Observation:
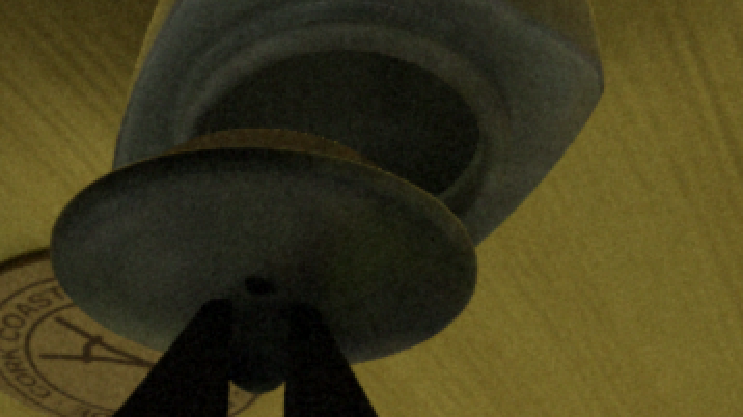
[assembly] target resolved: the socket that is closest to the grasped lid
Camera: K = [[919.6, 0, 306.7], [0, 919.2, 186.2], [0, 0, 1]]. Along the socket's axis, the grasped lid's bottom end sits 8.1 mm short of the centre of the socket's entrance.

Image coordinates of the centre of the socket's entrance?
[343, 166]

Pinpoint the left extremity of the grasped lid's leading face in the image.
[137, 200]

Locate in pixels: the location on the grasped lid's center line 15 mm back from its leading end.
[262, 304]

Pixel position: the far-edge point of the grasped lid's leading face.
[269, 270]

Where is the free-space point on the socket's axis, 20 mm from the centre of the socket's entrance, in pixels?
[342, 274]

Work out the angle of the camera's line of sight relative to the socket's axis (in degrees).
44

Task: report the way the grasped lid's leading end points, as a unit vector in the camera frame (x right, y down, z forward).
[0.04, -0.83, 0.56]

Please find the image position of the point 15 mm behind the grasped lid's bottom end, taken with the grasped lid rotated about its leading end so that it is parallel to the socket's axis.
[261, 292]

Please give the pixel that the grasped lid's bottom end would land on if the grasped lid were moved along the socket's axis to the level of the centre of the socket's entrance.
[273, 166]

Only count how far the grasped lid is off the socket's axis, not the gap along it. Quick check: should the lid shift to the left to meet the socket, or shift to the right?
It should shift to the right.

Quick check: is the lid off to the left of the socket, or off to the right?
It's off to the left.

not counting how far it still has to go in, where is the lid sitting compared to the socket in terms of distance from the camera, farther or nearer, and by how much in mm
farther, 0.7 mm

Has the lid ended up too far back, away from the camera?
Yes

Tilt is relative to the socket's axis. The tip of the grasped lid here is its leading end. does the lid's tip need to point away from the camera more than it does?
yes
